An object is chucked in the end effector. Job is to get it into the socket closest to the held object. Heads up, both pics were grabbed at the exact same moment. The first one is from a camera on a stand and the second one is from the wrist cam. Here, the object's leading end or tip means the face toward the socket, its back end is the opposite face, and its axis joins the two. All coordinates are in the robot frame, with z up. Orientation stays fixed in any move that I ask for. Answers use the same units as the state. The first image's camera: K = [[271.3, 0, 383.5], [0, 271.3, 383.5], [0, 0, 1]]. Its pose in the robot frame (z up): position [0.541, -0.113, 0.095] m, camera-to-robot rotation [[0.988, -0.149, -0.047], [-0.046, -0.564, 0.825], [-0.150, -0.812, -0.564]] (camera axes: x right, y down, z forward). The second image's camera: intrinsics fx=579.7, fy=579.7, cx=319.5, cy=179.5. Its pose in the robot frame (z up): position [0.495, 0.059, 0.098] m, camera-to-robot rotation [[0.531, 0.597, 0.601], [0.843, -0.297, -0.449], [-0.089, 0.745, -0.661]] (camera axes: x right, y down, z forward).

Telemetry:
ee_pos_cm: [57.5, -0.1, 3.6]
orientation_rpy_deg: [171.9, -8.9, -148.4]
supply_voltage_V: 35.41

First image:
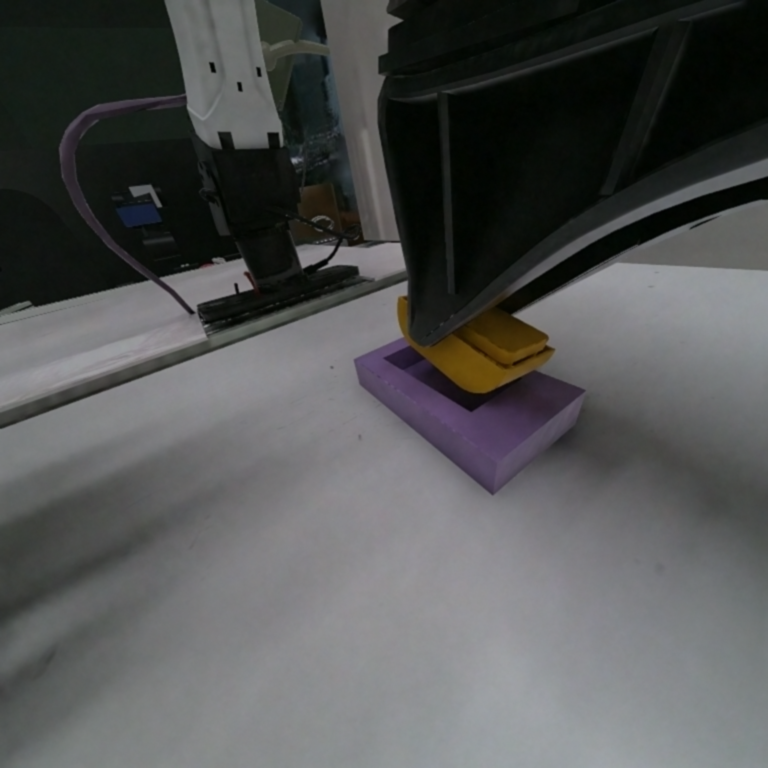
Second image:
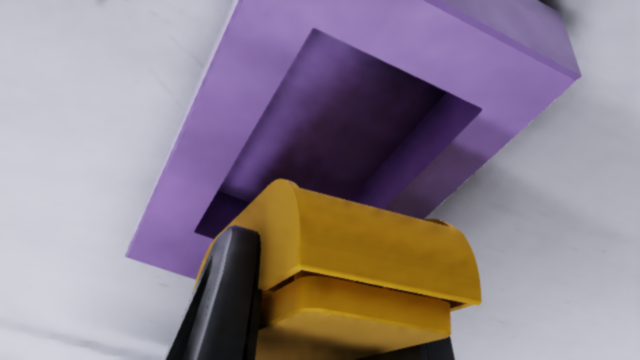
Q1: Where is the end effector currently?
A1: [57.5, -0.1, 3.6]
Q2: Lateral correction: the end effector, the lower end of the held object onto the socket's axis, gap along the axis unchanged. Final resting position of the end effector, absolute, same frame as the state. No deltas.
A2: [56.9, 0.3, 3.6]
